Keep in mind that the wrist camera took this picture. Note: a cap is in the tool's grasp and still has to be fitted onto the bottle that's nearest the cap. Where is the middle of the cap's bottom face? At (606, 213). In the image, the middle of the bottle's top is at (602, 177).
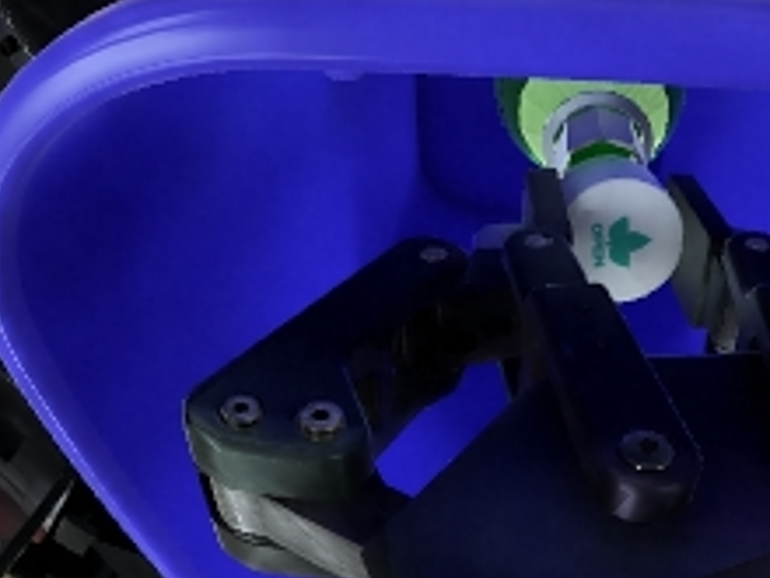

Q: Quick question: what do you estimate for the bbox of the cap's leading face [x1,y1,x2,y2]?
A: [547, 155, 664, 268]

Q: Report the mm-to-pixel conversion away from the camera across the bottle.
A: 3.3

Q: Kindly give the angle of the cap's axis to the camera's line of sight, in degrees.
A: 20°

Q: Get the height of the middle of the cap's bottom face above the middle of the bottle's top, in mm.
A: 13.6 mm

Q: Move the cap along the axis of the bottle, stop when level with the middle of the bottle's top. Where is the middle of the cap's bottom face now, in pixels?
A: (603, 184)

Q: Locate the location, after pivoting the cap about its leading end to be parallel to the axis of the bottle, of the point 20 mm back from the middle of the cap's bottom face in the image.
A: (611, 263)

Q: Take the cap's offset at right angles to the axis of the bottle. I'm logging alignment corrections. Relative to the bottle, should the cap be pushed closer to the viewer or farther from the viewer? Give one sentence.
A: It should be pushed closer to the viewer.

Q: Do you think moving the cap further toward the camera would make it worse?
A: No

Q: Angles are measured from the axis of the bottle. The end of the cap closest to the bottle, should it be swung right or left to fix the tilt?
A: It should be swung right.

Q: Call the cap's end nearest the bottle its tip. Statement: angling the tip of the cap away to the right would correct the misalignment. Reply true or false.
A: true

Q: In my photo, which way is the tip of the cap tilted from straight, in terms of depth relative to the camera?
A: Away from the camera

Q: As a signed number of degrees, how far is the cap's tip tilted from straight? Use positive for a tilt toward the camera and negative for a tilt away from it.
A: -15°
